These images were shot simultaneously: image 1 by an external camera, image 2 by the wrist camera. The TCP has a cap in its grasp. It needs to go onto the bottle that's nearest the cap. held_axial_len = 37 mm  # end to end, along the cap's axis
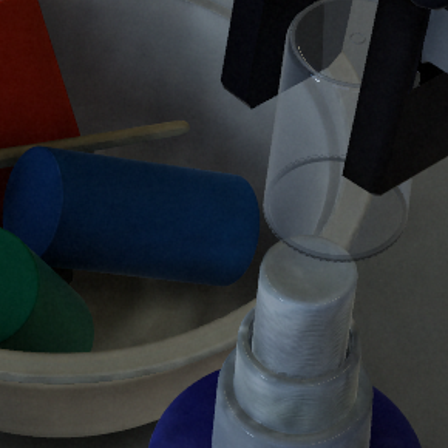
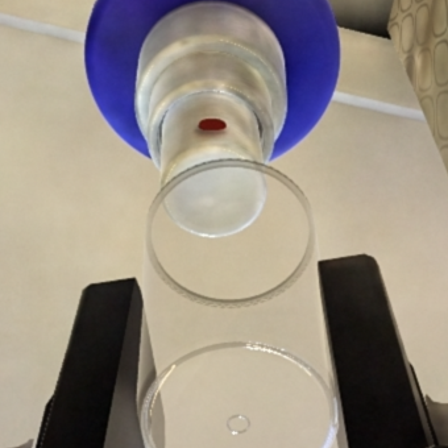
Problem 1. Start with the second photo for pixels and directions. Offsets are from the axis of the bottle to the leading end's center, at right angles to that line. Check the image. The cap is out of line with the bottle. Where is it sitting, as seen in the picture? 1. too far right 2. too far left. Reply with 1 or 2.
1
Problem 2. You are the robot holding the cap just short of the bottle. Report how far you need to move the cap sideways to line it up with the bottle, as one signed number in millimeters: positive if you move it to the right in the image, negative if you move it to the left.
-2.3 mm
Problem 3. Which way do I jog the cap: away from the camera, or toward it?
away
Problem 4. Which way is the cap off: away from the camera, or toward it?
toward
